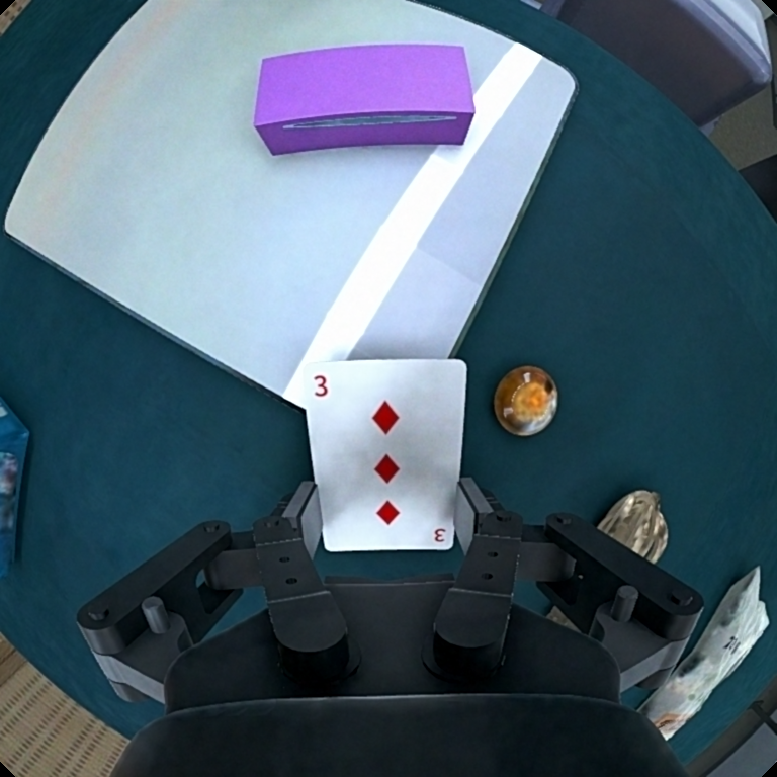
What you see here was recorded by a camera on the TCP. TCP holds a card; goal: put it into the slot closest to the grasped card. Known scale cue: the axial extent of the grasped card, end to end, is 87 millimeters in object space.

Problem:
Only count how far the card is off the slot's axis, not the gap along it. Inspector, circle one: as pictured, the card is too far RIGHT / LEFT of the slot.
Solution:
Right
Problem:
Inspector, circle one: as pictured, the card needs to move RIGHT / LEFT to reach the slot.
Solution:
Left
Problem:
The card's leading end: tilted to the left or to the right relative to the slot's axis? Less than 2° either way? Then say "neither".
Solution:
neither
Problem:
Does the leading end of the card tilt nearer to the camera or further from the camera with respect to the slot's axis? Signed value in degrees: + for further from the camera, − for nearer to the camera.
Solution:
-14
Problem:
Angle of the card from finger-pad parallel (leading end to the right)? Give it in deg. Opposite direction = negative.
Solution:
0
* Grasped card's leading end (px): (383, 360)
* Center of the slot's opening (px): (369, 120)
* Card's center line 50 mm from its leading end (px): (387, 483)
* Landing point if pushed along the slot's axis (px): (374, 118)
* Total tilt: 14°
